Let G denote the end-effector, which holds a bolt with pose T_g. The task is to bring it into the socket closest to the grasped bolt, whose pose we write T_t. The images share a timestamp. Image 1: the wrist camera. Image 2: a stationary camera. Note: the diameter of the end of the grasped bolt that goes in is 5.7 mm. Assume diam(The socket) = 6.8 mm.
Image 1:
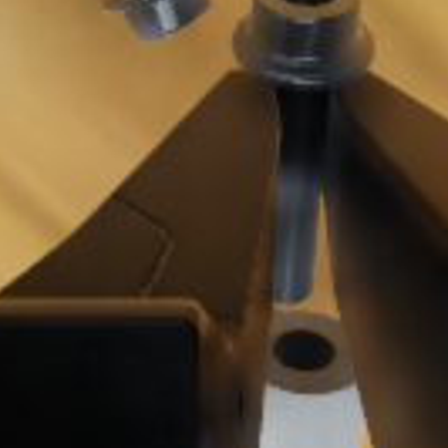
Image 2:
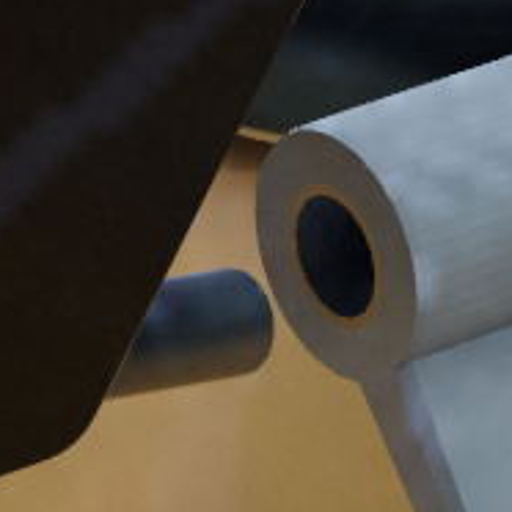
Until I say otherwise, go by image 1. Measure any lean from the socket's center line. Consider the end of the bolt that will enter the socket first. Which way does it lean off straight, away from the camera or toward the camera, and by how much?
Away from the camera, 10°
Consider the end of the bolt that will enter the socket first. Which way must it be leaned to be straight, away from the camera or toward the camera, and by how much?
Toward the camera, 10°
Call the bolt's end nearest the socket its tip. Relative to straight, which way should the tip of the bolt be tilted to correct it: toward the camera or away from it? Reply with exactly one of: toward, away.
toward
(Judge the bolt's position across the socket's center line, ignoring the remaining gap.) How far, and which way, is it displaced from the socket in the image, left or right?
2 mm left
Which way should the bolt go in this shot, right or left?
It should go right.
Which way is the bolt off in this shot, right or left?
It's off to the left.
